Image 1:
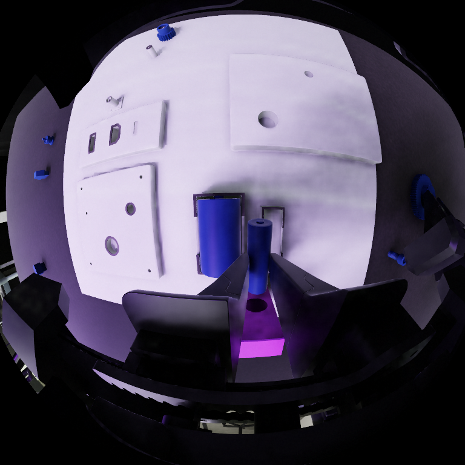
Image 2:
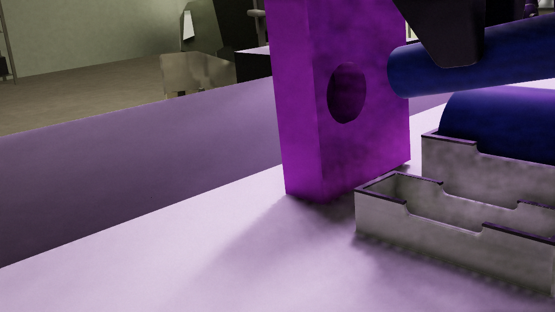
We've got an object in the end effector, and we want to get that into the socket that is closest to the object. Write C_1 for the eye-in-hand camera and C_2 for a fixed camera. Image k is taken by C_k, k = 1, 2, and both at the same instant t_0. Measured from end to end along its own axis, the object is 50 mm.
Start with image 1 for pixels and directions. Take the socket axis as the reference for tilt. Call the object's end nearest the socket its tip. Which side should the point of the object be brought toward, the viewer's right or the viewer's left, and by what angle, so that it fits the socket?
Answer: The viewer's right, 1.5°

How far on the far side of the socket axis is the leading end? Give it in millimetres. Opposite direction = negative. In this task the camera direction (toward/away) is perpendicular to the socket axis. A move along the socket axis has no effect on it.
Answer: -7.5

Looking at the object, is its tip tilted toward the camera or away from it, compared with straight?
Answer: away

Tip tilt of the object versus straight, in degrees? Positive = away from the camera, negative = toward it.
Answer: +12.1°
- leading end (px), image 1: x=256, y=288
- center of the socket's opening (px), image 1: x=255, y=304
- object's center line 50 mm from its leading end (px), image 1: x=260, y=221
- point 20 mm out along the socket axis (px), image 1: x=256, y=283
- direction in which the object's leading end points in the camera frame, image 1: [0.02, 0.91, 0.40]
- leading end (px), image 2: x=401, y=73
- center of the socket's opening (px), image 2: x=347, y=93
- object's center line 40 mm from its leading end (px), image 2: x=540, y=48
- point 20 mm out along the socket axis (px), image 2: x=400, y=99
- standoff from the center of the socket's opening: 20.1 mm
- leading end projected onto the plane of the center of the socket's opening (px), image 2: x=347, y=69
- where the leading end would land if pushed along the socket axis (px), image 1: x=255, y=310

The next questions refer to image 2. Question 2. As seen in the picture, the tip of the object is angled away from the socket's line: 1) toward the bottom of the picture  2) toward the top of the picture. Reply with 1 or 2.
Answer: 1

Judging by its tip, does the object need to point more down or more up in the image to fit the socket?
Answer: up

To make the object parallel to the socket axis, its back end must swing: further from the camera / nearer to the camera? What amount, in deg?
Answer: further, 3.4°

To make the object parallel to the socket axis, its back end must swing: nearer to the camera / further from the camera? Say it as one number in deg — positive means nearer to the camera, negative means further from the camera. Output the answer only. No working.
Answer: -3.4
